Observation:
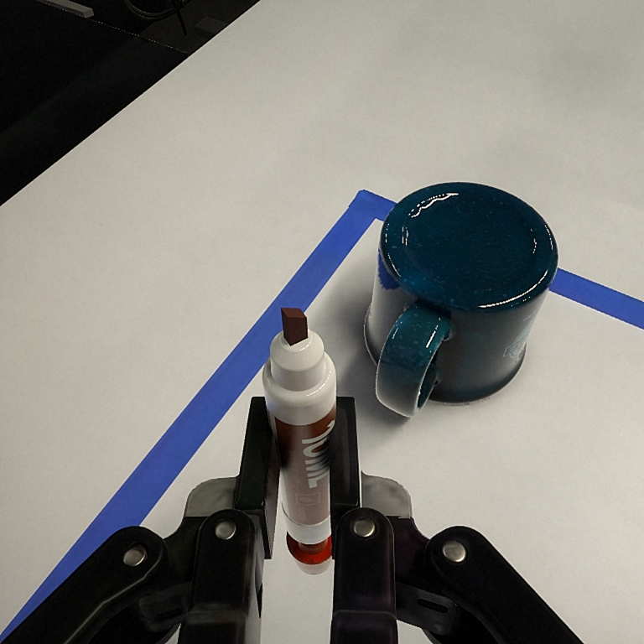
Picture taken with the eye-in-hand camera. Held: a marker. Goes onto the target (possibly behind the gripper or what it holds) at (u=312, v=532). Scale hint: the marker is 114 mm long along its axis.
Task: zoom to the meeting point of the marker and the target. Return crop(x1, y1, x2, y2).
crop(250, 470, 350, 570)
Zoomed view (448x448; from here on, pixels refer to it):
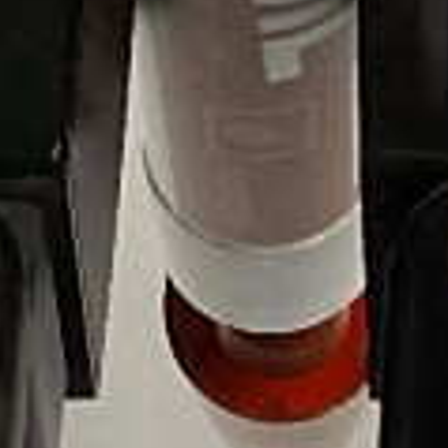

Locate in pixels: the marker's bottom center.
(272, 218)

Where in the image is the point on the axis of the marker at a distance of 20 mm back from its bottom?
(263, 113)

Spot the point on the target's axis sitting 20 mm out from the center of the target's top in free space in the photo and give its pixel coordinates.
(272, 193)

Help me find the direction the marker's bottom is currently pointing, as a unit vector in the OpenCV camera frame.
[0.02, 0.62, 0.78]

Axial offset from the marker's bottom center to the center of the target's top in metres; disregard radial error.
0.006 m

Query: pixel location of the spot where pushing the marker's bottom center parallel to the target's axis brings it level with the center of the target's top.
(274, 243)

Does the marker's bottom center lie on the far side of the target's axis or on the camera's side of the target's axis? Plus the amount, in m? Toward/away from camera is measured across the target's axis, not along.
0.003 m to the far side

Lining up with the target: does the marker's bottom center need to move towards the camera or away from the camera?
Towards

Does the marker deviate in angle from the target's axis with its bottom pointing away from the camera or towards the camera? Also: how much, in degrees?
3° towards

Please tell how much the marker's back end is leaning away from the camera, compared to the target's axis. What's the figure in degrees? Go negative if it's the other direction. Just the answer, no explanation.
3
